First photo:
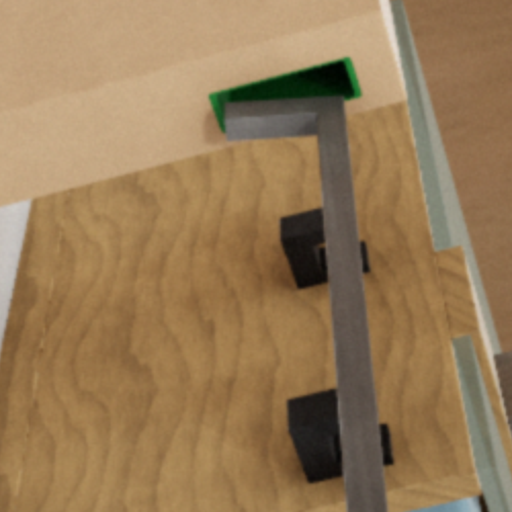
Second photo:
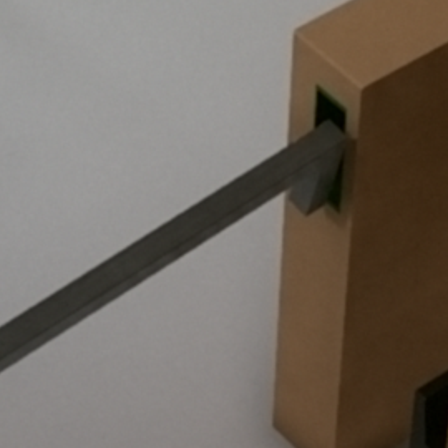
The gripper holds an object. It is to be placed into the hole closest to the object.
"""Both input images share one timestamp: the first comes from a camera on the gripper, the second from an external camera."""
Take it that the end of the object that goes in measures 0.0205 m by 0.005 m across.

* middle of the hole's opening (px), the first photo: (285, 95)
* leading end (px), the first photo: (284, 110)
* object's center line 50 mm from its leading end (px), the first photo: (294, 307)
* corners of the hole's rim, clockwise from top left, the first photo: (214, 94), (344, 59), (355, 96), (228, 130)
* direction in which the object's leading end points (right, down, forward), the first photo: [-0.04, -0.54, 0.84]
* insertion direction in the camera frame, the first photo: [-0.04, -0.49, 0.87]
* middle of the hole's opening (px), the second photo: (328, 149)
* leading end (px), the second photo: (328, 162)
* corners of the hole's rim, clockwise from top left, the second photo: (317, 89), (345, 113), (339, 208), (311, 184)
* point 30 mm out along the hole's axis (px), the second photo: (192, 223)
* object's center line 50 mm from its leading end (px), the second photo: (108, 302)
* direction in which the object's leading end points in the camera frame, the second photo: [0.75, -0.45, 0.49]
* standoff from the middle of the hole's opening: 1.6 mm
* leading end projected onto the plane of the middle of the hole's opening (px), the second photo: (334, 158)
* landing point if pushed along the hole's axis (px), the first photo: (284, 105)
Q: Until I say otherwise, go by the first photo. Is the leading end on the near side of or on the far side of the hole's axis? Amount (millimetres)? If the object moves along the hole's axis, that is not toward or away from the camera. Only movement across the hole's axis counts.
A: far side, 2.0 mm
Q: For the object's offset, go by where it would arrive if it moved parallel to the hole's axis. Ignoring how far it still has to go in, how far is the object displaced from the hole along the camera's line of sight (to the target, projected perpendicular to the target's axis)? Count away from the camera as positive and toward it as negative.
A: +2.0 mm
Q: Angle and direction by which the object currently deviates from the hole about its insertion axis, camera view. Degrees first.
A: 13° clockwise
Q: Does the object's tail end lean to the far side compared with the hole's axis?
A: yes
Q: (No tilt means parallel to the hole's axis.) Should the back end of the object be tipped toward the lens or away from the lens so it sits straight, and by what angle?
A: Toward the lens, 3°
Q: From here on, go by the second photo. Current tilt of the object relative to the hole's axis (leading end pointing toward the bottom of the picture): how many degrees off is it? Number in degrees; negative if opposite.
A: -3
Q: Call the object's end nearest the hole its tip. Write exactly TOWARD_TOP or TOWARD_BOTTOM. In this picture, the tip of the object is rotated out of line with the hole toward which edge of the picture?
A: TOWARD_TOP
